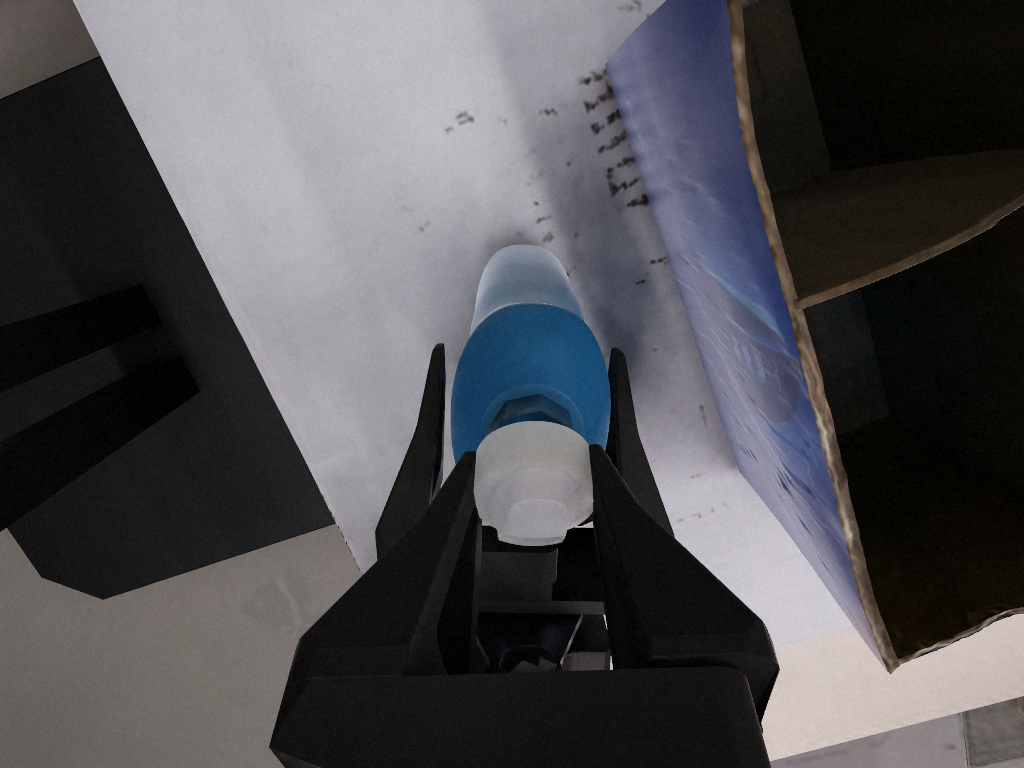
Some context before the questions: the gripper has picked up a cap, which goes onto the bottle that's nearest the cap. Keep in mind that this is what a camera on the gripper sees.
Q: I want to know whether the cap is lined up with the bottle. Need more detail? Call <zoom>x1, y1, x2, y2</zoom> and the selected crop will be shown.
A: <zoom>410, 350, 660, 600</zoom>
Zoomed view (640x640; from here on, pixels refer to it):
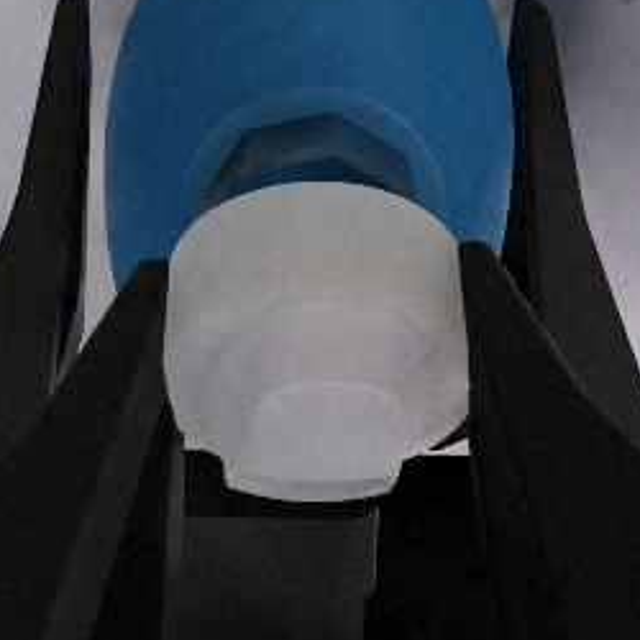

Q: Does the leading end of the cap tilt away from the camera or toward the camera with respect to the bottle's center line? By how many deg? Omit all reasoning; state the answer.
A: toward, 27°

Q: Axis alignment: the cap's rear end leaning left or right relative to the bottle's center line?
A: left

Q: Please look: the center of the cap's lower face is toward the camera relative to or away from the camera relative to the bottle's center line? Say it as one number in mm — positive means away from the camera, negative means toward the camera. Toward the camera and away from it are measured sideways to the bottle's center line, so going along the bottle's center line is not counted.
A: -0.4

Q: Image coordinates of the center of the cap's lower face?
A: (316, 279)

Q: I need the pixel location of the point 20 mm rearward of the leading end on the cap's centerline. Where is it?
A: (319, 441)

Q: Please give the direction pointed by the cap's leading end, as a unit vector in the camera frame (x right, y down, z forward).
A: [0.01, -0.71, 0.70]

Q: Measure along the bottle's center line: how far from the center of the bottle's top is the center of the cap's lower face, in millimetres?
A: 7.6 mm

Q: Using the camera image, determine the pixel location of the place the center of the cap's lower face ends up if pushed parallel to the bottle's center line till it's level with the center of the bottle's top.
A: (314, 250)
